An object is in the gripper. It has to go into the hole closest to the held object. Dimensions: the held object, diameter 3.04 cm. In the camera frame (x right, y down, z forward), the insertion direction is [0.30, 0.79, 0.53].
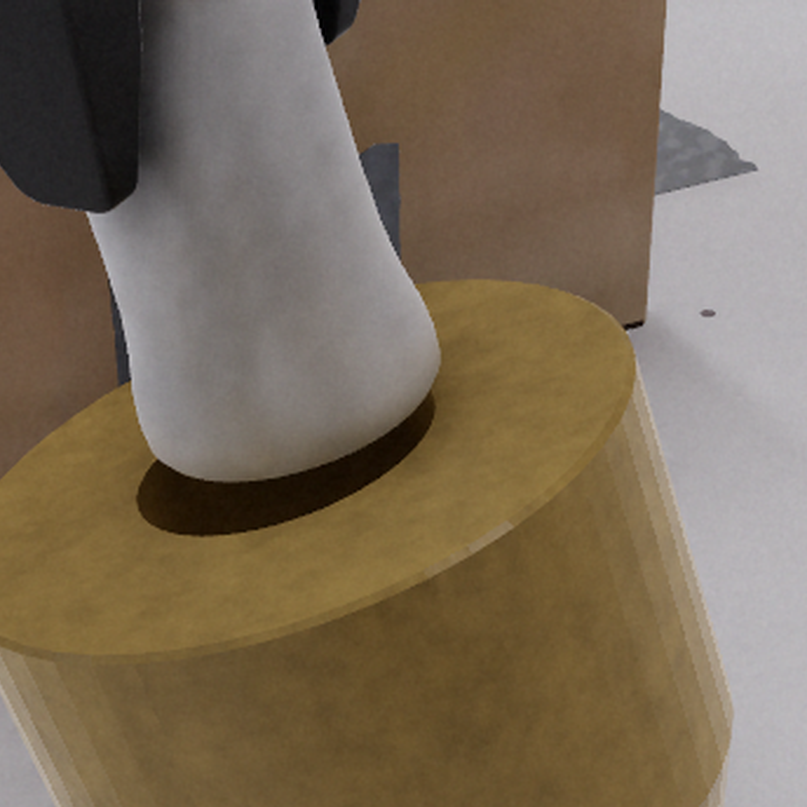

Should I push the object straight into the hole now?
No. Swing the object's tail end 3° away from the camera, pivoting on its leading end. Move the object 2.7 mm left and 3.7 mm towards the camera. Then push it straight in.
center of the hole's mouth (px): (284, 449)
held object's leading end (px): (296, 405)
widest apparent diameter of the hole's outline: 315 px
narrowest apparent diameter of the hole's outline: 130 px
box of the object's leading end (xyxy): [152, 327, 443, 489]
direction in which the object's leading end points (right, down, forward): [0.26, 0.78, 0.57]
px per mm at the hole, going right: 10.2
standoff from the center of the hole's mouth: 2.4 mm
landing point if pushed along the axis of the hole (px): (304, 425)
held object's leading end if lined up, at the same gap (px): (276, 428)
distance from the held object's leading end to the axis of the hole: 4.5 mm
